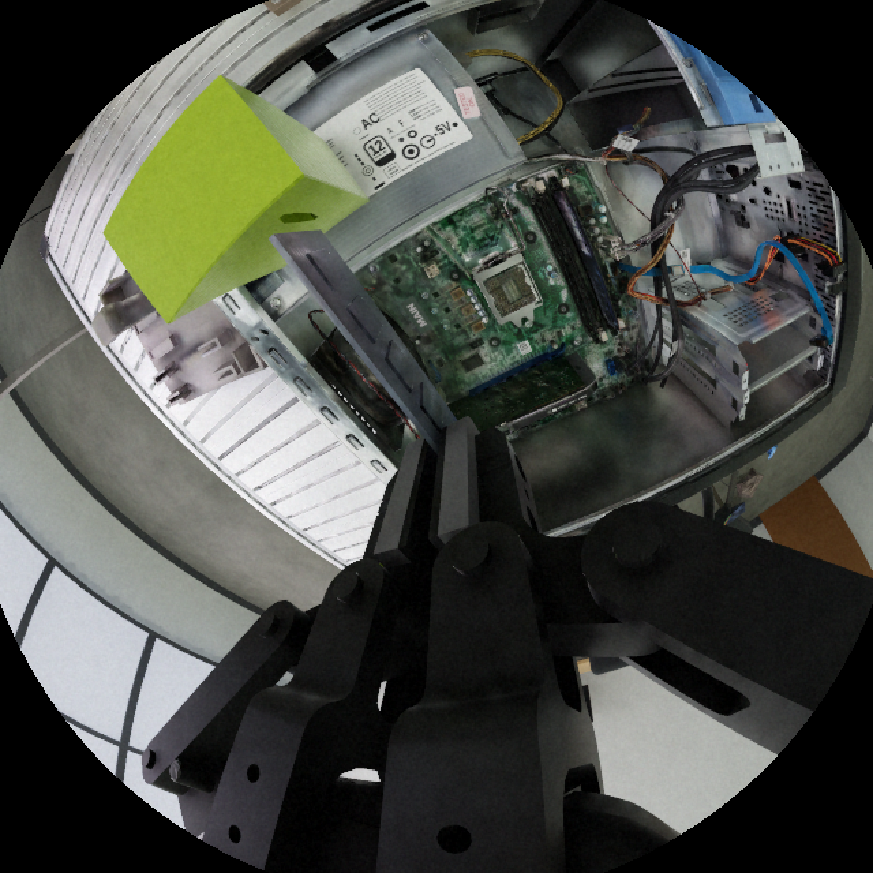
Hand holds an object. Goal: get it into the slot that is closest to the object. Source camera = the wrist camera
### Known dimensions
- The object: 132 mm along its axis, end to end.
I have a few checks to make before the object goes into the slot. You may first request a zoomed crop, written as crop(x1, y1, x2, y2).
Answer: crop(20, 80, 510, 570)
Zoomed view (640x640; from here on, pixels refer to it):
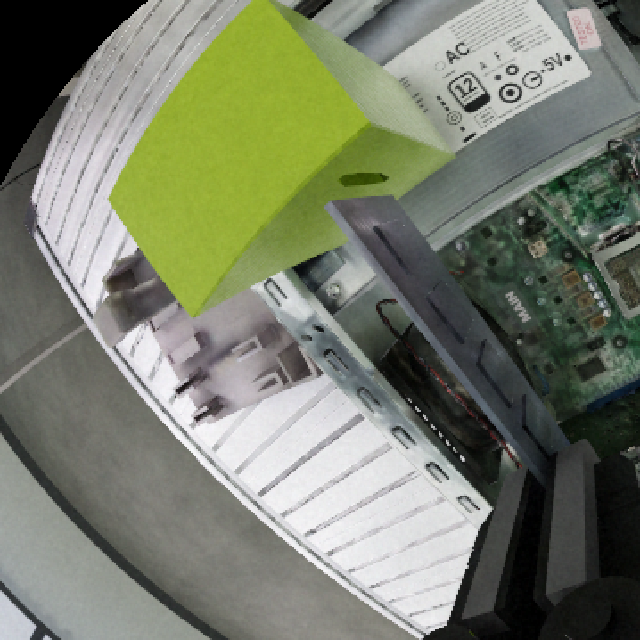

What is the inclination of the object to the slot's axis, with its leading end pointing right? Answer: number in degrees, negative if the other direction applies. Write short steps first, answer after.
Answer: Leading end at [364, 199]
50 mm back along its center line: [527, 419]
If it were straight, that would be at [530, 418]
The difference has a component of 3.1 px left
At about 5.22 px/mm, that's 3.1 / 5.22 = 0.6 mm
Its back end leans asin(0.6 / 50) = 1° that way, so its leading end points right
Answer: 1

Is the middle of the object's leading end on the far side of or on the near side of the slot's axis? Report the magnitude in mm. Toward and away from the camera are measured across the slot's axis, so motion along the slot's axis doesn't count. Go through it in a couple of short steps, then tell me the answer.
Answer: Leading end at [364, 199], slot at [366, 179]
Gap along the axis ≈ 8.4 mm
Pushed straight in, it lands at [336, 162]
Its miss has a component of 30.8 px to the near side
Scale that way ≈ 1.26 px/mm
Offset = 30.8 / 1.26 = 24.4 mm
Answer: near side, 24.4 mm
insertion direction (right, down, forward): [-0.52, -0.67, -0.53]
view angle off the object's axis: 79°
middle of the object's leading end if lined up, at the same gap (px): [388, 207]
